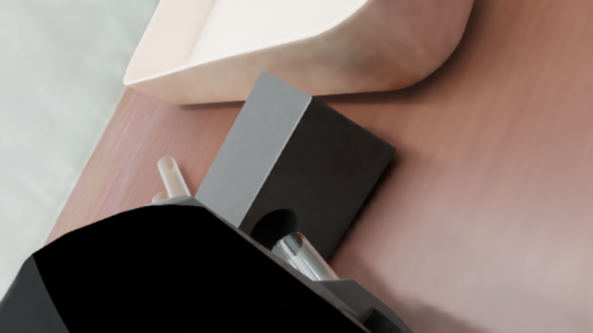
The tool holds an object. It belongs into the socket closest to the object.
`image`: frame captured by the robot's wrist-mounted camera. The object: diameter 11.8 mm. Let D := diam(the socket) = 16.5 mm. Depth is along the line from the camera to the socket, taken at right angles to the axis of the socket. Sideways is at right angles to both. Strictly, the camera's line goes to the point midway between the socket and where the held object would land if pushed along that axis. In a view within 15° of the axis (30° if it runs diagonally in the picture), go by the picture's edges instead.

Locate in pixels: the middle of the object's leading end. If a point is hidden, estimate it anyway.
[287, 247]

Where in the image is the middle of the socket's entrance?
[276, 233]

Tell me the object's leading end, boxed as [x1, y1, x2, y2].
[270, 232, 304, 262]

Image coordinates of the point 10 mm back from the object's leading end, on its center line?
[306, 271]

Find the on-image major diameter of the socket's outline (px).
57

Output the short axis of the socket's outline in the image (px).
40

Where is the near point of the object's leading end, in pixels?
[280, 238]

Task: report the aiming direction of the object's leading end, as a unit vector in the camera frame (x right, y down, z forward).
[-0.53, -0.51, 0.67]

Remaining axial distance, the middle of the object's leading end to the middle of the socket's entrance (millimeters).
2.2 mm

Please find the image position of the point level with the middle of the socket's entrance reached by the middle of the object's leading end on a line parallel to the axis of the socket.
[284, 243]

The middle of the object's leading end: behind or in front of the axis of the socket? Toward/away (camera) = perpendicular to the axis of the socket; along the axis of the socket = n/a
Behind

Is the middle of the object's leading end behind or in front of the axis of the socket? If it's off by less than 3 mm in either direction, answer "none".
Behind

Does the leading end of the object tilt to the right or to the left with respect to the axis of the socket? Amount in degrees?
0°

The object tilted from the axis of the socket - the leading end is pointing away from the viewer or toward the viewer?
Toward

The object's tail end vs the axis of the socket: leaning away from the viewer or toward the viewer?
Away
